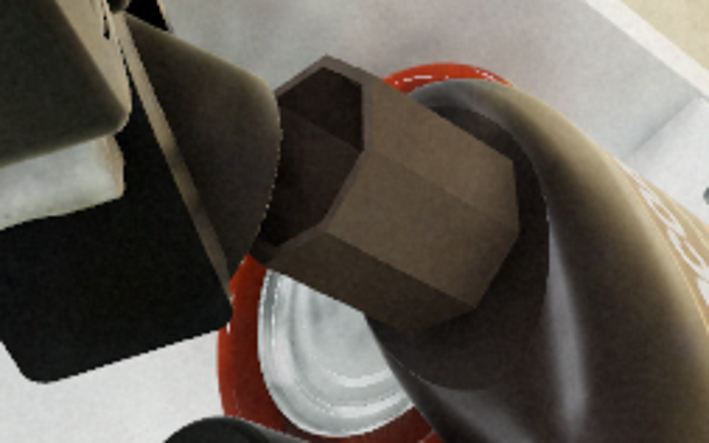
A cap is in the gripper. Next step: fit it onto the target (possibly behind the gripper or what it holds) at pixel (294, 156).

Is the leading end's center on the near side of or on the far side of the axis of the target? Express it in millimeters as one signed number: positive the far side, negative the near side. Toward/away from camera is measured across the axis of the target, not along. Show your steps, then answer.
Leading end at (201, 200), target at (294, 156)
Gap along the axis ≈ 6.1 mm
Pushed straight on, it lands at (243, 221)
Its miss has a component of 16.2 px to the far side
Scale that way ≈ 4.85 px/mm
Offset = 16.2 / 4.85 = 3.3 mm
Answer: 3.3
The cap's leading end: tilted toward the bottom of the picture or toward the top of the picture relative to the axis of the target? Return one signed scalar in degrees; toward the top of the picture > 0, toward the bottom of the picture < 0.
4
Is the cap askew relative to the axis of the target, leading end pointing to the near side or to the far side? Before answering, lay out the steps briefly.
If it were straight, the cap would be seen about 60° from end-on
It's seen about 65° from end-on
Its rear end leans 65 - 60 = 5° to the far side, so its leading end points to the near side
Answer: Near side
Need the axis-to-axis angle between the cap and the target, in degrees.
6
